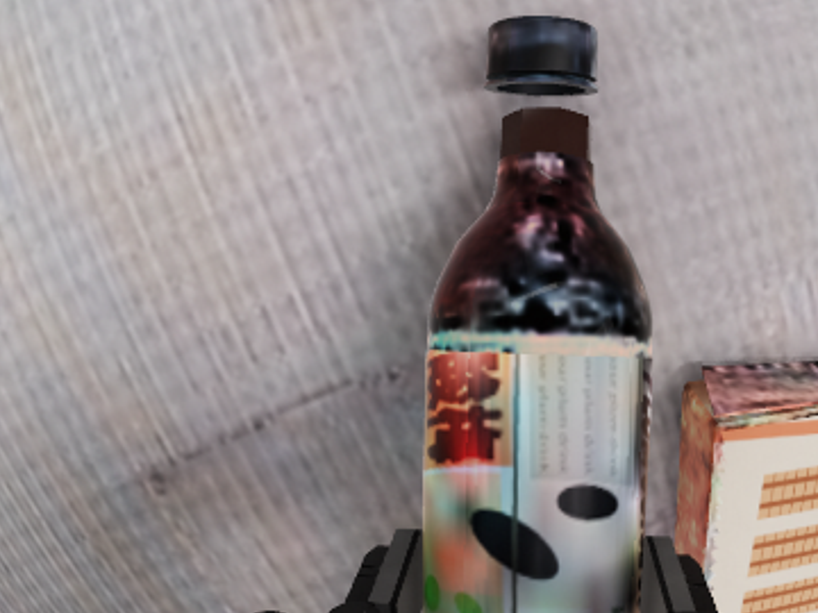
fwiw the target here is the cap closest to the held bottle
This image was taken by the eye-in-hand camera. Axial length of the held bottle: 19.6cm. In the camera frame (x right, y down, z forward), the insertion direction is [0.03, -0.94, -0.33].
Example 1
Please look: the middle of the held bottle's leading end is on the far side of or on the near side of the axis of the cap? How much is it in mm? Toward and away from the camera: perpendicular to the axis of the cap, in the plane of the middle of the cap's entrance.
Hard to tell from this view: probably between 1.0 mm to the near side and 18.0 mm to the far side. I'd look again from closer, or from another side.
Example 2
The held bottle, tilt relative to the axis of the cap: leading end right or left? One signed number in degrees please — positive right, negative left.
0
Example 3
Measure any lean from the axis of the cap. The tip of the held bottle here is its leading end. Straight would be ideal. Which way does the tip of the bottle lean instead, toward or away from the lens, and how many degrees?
Away from the lens, 14°
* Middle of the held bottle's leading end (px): (547, 121)
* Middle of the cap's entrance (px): (541, 89)
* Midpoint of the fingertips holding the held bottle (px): (532, 567)
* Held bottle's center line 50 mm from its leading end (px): (541, 299)
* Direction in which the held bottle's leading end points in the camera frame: [0.03, -1.00, -0.09]
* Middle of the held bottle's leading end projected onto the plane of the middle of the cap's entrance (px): (548, 91)
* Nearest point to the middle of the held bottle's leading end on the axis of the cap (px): (540, 120)
